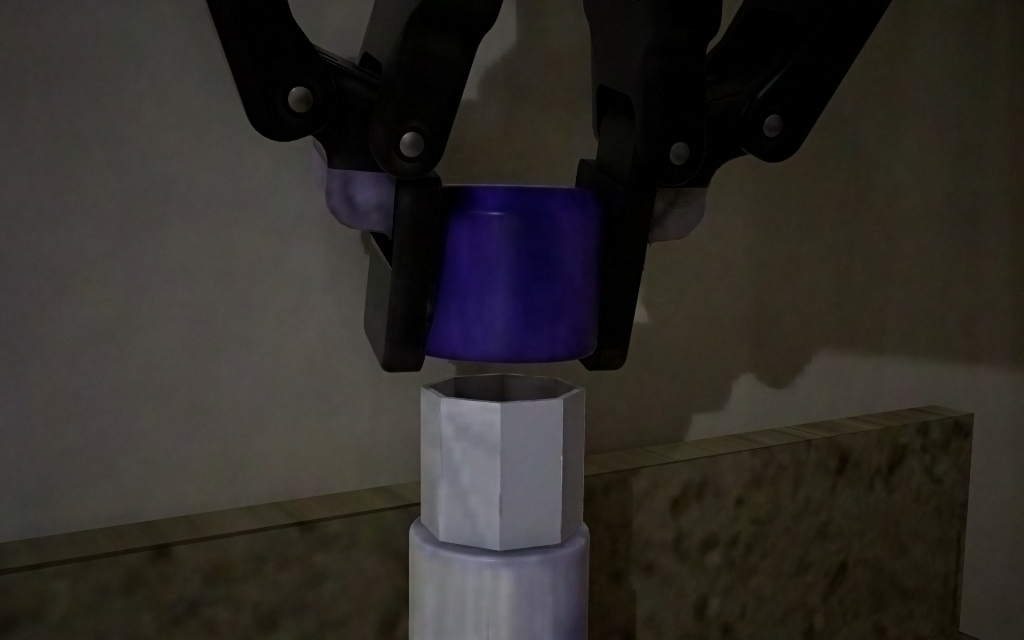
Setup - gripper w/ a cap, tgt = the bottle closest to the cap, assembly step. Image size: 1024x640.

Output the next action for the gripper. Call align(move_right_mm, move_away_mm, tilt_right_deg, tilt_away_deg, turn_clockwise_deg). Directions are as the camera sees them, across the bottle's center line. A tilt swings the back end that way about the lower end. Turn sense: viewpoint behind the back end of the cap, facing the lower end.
align(0.2, 0.3, -1, -1, 0)

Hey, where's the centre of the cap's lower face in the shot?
[501, 351]

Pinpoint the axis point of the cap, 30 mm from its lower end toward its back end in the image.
[504, 193]

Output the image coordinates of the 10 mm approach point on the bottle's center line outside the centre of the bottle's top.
[502, 335]

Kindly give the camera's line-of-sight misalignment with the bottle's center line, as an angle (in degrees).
79.3°

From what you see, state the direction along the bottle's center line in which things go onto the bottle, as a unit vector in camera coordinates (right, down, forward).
[-0.01, 0.99, 0.12]

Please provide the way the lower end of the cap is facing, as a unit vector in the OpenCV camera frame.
[-0.02, 0.99, 0.11]

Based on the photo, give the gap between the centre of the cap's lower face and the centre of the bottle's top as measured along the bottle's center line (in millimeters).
7.0 mm

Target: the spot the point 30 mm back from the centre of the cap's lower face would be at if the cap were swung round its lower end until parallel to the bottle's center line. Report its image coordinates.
[502, 193]
